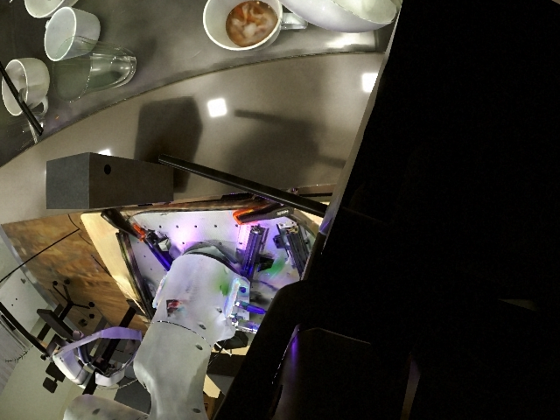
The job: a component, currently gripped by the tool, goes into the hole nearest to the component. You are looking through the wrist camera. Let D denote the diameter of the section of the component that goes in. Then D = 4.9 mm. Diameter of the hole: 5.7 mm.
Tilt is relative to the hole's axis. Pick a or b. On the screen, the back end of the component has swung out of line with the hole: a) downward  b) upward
a
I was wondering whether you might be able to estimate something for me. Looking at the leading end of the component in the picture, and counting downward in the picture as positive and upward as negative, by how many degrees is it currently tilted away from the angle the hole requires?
-17°
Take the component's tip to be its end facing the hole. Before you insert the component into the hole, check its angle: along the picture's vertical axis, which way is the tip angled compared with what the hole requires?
Up
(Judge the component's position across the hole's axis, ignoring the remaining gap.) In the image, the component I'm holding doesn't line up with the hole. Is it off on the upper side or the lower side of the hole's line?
upper
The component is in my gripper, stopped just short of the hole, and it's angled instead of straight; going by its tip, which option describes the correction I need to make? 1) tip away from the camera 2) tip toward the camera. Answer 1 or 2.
2
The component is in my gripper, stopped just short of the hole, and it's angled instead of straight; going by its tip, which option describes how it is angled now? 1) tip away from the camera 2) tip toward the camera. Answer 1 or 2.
1
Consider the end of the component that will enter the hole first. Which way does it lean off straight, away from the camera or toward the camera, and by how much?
Away from the camera, 7°
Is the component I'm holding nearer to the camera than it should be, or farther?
It's farther than it should be.
